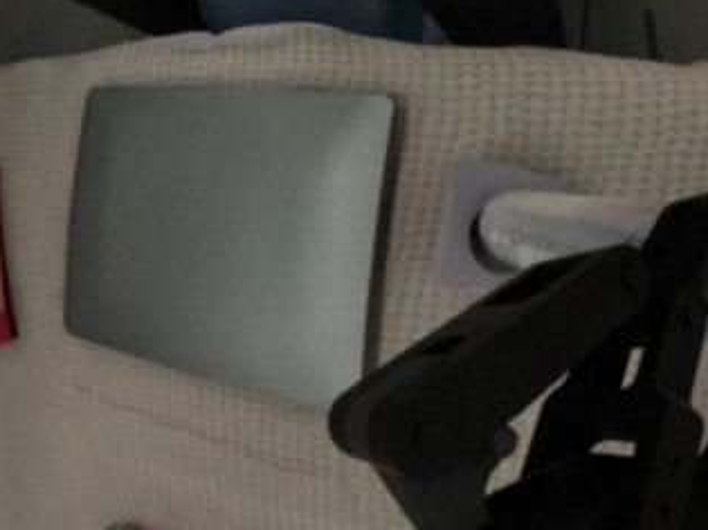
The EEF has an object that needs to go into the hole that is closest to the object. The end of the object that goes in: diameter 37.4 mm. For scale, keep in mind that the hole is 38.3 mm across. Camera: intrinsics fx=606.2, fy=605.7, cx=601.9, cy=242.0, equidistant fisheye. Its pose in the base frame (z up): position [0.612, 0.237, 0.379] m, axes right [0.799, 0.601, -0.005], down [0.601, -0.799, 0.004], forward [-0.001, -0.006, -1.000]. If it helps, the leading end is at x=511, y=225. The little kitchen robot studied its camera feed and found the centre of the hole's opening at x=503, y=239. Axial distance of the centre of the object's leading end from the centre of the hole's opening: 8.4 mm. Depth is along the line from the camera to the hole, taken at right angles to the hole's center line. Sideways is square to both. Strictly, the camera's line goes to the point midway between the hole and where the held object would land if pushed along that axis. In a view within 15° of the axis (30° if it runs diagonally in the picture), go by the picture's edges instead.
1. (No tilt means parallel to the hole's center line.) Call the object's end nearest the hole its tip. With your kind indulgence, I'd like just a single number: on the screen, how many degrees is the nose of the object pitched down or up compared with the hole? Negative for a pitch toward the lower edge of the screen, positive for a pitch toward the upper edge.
+14°
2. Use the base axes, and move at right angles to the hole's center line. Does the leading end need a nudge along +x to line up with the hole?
Yes
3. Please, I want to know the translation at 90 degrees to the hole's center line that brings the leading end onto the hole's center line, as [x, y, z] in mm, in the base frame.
[2.5, -5.8, 1.8]
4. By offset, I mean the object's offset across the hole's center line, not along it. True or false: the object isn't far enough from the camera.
False
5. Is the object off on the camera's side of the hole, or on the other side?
the other side
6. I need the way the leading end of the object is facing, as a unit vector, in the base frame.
[-0.46, -0.20, -0.86]
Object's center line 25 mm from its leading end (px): x=529, y=229
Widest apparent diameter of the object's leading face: 70 px
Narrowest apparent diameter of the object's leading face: 65 px
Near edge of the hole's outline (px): x=472, y=253
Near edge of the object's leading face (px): x=480, y=238
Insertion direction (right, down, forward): [-0.48, 0.14, 0.87]
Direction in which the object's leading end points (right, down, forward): [-0.49, -0.12, 0.87]
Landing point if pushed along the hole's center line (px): x=506, y=227
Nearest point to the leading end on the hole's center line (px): x=508, y=236
